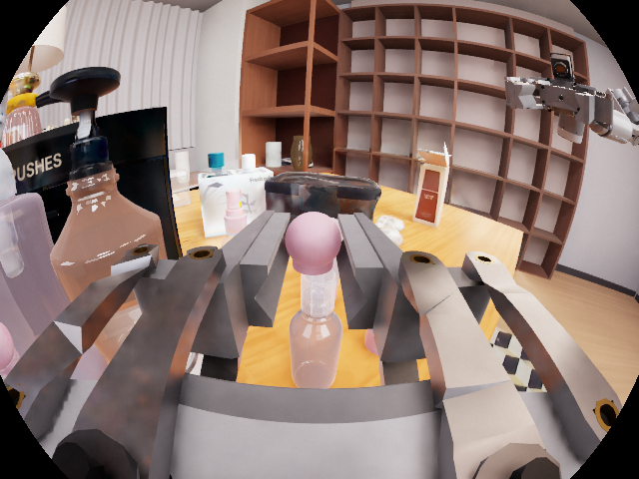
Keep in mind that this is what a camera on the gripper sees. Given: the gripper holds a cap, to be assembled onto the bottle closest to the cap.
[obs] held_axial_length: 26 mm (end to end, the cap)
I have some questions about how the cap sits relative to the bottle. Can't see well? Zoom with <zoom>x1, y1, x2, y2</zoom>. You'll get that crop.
<zoom>260, 180, 380, 300</zoom>
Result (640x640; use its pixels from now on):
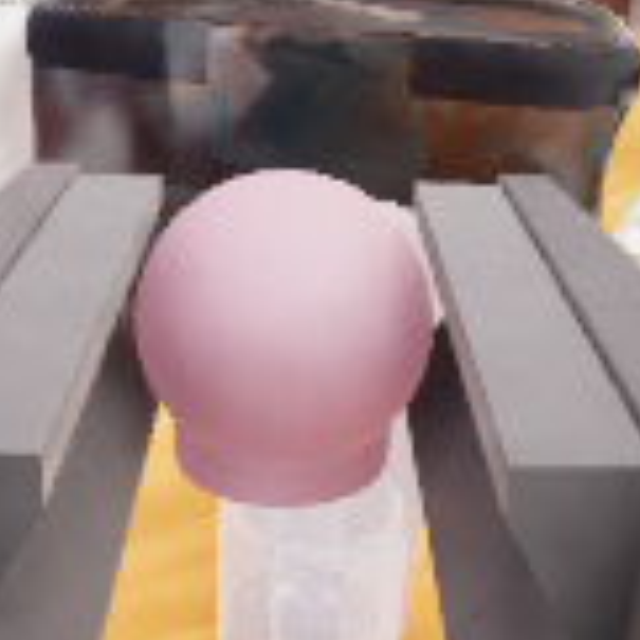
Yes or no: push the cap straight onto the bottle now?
No. Move the cap 3.1 mm right and 1.7 mm away from the camera. Then slide it straight on.
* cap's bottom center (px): (281, 453)
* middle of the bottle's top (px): (313, 501)
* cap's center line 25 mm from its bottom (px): (287, 185)
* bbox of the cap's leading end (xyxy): [173, 403, 388, 510]
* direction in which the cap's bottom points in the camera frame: [-0.03, 0.92, 0.40]
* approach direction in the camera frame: [-0.04, 0.91, 0.42]
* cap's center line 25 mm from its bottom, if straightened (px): (290, 187)
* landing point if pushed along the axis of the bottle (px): (279, 510)
